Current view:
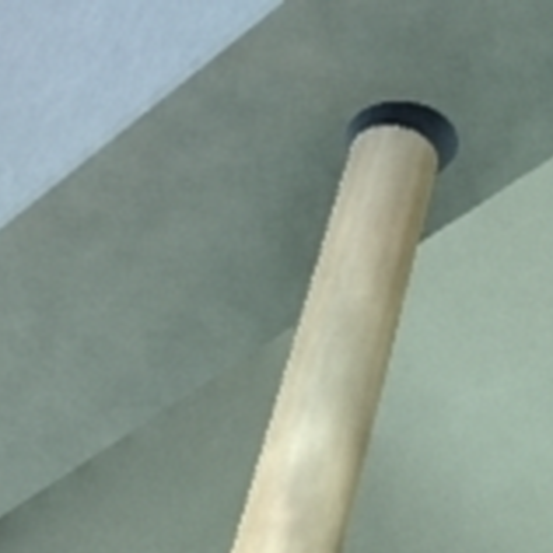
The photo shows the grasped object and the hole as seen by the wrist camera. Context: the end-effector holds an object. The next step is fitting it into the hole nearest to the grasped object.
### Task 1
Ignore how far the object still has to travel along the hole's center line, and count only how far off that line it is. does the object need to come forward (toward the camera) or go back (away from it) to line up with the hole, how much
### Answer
back, 2.2 mm

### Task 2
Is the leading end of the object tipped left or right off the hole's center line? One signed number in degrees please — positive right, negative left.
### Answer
+6

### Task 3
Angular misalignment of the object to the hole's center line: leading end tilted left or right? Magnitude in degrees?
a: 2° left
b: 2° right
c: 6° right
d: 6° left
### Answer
c

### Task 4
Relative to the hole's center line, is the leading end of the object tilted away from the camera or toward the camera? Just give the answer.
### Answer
toward

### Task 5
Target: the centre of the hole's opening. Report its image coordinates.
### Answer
[401, 141]

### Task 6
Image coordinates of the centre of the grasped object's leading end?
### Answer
[396, 150]

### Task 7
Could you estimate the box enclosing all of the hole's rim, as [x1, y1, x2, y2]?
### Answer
[344, 100, 458, 181]

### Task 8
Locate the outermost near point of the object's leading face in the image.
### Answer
[399, 124]

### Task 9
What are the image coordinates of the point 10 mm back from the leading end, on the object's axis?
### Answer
[348, 326]

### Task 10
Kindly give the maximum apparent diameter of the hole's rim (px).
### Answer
114

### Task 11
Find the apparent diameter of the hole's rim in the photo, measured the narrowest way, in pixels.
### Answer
80

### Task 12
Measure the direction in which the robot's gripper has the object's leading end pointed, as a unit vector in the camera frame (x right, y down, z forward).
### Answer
[0.27, -0.92, 0.30]

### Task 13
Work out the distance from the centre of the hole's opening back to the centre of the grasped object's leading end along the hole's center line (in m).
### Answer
0.0026

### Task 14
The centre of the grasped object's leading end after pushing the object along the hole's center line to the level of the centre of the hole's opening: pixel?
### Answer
[402, 109]

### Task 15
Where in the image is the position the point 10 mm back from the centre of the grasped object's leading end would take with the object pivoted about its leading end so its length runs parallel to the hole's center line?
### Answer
[373, 311]

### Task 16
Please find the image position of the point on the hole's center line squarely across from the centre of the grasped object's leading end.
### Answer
[395, 181]
